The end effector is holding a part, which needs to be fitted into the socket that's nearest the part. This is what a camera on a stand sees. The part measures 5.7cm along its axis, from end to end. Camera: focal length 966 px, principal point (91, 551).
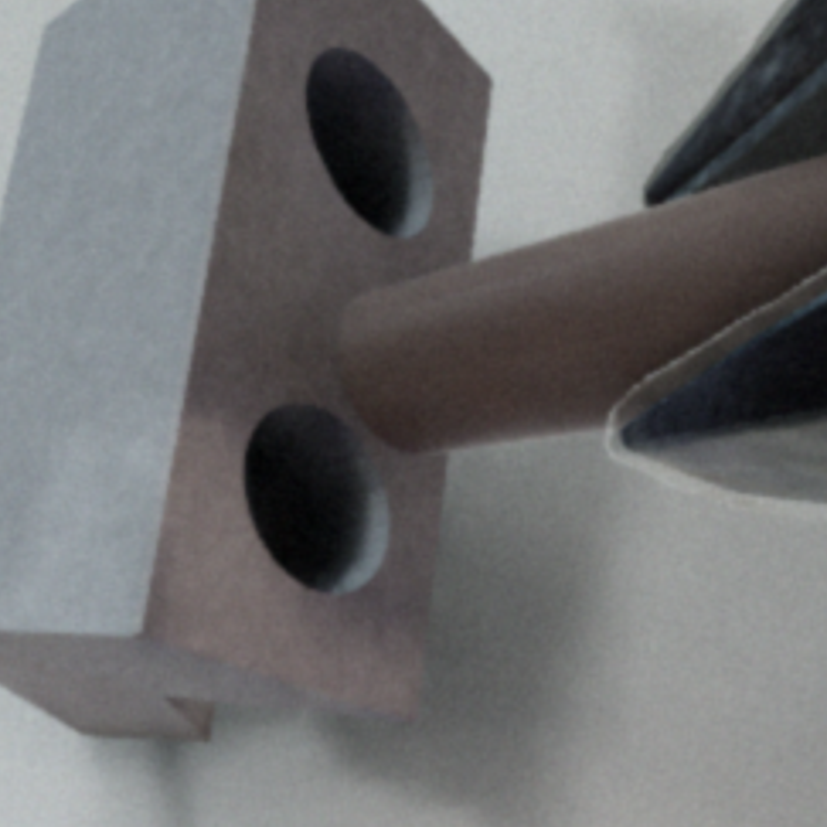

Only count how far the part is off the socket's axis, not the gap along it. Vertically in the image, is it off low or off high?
High

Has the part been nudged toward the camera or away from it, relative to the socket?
Away from it

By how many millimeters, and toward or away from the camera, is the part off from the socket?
3.5 mm away from the camera.
